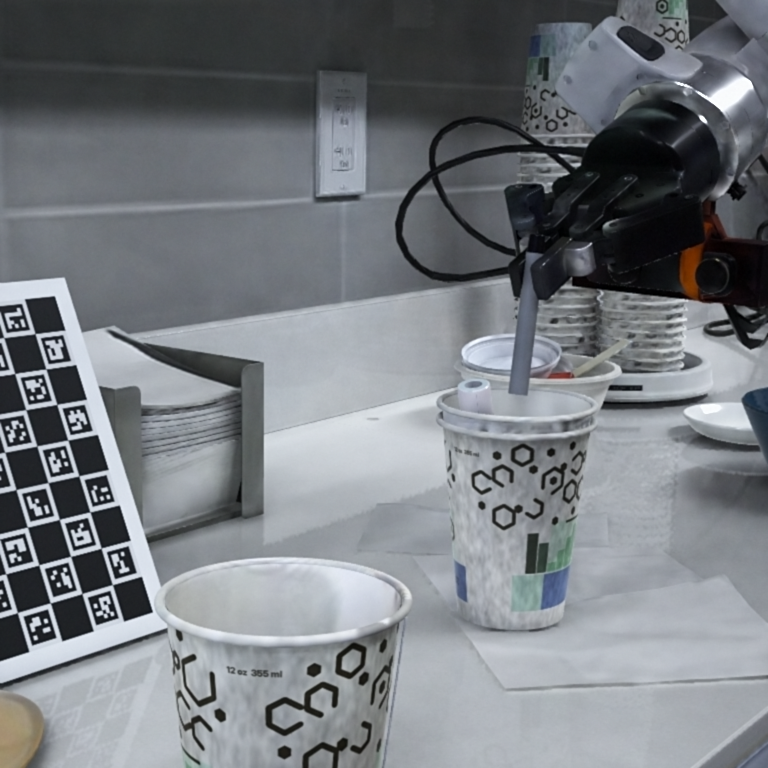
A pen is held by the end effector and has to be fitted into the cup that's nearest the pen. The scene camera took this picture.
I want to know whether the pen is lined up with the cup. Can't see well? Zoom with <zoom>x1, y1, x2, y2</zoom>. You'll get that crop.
<zoom>410, 210, 680, 480</zoom>
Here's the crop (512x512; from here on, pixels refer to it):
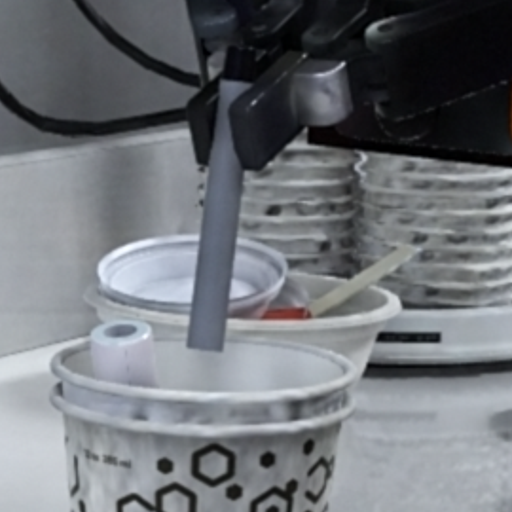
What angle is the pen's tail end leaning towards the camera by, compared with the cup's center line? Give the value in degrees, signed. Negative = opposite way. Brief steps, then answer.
If it were straight, the pen would be seen about 79° from end-on
It's seen about 87° from end-on
Its tail end leans 87 - 79 = 8° away from the camera, so its lower end points towards the camera
Final answer: -8
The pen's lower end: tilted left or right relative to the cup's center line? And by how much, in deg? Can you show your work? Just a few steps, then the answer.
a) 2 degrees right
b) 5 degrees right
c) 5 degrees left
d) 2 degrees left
Lower end at (204,349)
50 mm back along its center line: (225,179)
If it were straight, that would be at (210,180)
The difference has a component of 14.6 px right
At about 3.45 px/mm, that's 14.6 / 3.45 = 4.2 mm
Its tail end leans asin(4.2 / 50) = 5° that way, so its lower end points left
Final answer: c
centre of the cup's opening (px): (202,363)
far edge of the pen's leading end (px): (204,348)
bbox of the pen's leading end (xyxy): [185, 347, 222, 352]
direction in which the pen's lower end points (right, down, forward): [-0.12, 0.99, 0.06]
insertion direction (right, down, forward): [-0.02, 0.98, 0.18]
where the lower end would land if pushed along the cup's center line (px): (203,363)
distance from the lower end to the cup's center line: 0.6 mm
